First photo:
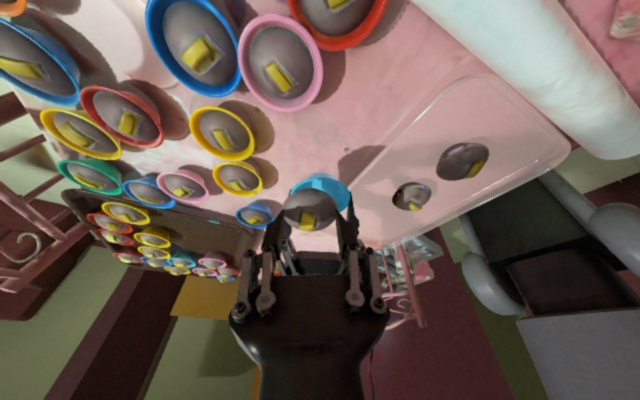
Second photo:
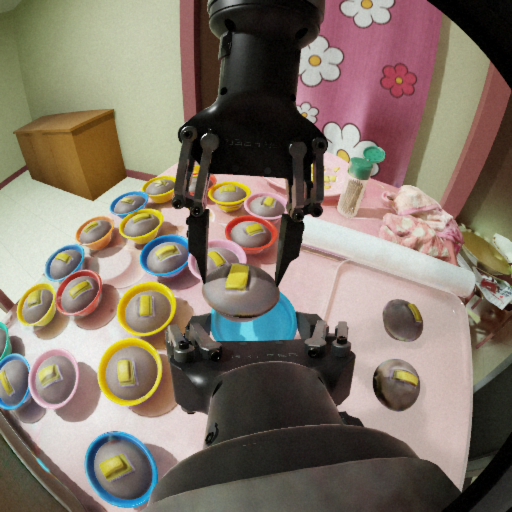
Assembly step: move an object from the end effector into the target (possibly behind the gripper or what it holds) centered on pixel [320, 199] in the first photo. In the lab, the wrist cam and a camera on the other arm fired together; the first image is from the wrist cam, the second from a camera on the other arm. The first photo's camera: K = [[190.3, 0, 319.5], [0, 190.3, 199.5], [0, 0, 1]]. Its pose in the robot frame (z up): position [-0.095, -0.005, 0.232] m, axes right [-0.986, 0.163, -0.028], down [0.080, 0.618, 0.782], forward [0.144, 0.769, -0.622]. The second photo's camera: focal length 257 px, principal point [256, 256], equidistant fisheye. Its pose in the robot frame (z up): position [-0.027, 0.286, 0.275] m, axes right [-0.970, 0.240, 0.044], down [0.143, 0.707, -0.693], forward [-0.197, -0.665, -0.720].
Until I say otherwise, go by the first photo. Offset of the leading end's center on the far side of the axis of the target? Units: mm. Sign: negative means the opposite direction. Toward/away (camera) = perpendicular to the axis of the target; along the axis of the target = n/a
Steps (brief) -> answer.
The first photo: leading end at [310, 201], target at [320, 199]
The second photo: leading end at [240, 304], target at [254, 318]
Let g be the gap along the axis, d the offset away from the first photo's camera, and s the offset to the right in the first photo
s ≈ -12.0 mm
In the first photo it looks 2.5 mm out along the axis: 0.78 g + 0.62 d + 0.02 s = 2.5
In the second photo it looks 10.2 mm out along the axis: 0.5 g - 0.86 d + 0.08 s = 10.2
Solving: g = 9.5 mm, d = -7.5 mm
Answer: -7.5
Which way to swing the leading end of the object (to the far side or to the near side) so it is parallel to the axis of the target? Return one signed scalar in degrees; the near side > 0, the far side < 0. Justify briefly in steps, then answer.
Leading end at [310, 201]
30 mm back along its center line: [310, 219]
If it were straight, that would be at [308, 223]
The difference has a component of 3.2 px to the near side
At about 0.49 px/mm, that's 3.2 / 0.49 = 6.5 mm
Its tail end leans asin(6.5 / 30) = 13° that way, so its leading end points to the far side
Answer: 13
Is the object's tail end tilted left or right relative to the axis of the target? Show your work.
Leading end at [310, 201]
30 mm back along its center line: [310, 219]
If it were straight, that would be at [308, 223]
The difference has a component of 1.5 px right
At about 0.92 px/mm, that's 1.5 / 0.92 = 1.6 mm
Its tail end leans asin(1.6 / 30) = 3° that way, so its leading end points left
Answer: Right
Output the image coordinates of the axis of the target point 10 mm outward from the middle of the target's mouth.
[320, 206]
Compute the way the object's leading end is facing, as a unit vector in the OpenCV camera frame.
[-0.04, -0.63, 0.78]
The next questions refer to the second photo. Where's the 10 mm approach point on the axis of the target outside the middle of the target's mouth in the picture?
[254, 312]
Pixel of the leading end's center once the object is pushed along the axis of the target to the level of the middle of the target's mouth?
[240, 310]
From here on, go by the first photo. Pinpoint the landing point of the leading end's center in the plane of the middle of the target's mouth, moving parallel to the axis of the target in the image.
[310, 195]
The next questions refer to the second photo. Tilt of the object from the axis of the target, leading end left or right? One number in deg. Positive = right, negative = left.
-3
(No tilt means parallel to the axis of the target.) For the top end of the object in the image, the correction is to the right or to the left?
left
